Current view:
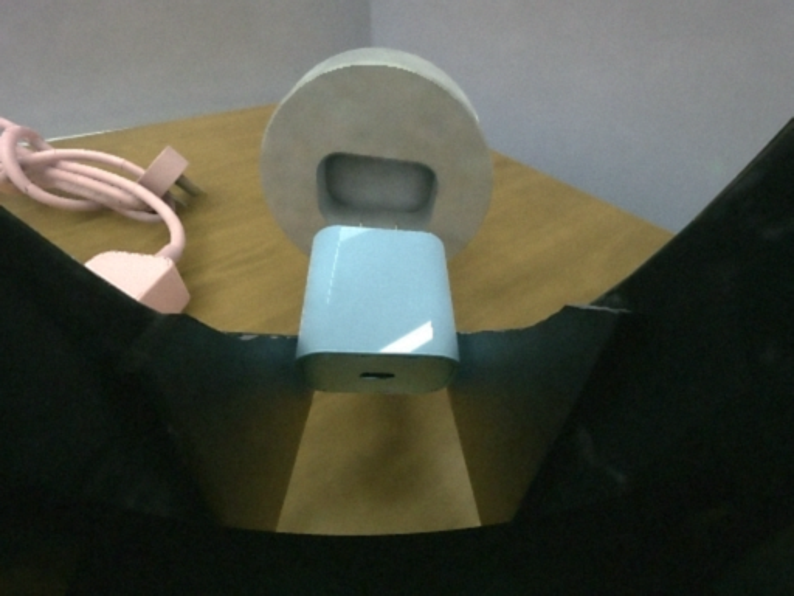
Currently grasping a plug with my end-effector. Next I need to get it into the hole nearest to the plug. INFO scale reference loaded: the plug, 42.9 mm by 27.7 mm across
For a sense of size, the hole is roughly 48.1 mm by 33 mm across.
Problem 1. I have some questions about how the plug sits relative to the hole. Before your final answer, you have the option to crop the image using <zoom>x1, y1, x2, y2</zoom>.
<zoom>230, 100, 550, 420</zoom>
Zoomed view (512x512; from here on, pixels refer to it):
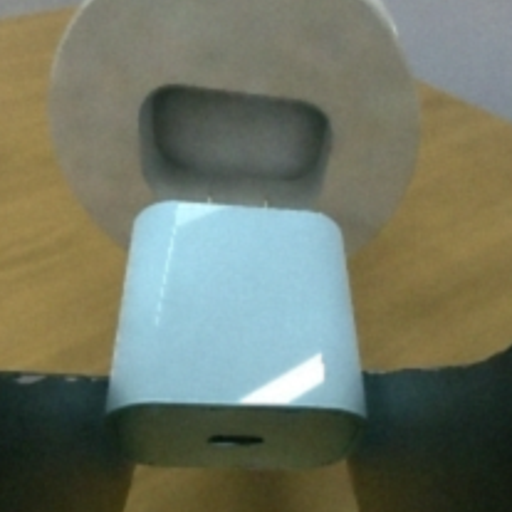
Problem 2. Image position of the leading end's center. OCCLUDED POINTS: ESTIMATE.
(237,200)
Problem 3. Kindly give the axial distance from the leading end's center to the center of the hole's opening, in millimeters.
19.6 mm
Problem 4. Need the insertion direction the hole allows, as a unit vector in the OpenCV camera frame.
[0.03, -0.70, 0.71]
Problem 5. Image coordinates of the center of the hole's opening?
(234,155)
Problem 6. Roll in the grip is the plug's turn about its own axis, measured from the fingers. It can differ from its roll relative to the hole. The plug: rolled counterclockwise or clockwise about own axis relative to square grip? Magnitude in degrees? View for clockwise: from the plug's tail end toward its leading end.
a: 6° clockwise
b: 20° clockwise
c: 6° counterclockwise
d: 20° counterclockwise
a
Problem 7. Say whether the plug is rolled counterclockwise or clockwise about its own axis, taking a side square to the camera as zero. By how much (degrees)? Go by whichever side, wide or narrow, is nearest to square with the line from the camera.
clockwise, 5°
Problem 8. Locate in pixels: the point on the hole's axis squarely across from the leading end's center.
(227,198)
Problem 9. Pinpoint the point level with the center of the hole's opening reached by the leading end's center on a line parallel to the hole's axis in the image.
(243,157)
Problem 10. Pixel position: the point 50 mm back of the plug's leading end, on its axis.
(236,396)
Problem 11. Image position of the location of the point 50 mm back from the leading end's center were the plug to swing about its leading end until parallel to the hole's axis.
(216,367)
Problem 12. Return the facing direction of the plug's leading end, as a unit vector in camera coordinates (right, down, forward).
[-0.03, -0.82, 0.57]
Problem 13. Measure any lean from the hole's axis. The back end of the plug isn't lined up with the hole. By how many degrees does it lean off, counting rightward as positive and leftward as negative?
+5°
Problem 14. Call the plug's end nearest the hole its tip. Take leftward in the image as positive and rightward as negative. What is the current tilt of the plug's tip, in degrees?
5°
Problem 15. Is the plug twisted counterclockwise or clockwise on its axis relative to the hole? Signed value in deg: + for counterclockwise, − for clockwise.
-1
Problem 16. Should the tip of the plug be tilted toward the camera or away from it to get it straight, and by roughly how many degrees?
Away from the camera, 10°
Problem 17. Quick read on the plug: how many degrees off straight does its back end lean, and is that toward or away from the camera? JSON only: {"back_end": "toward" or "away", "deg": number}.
{"back_end": "away", "deg": 10}
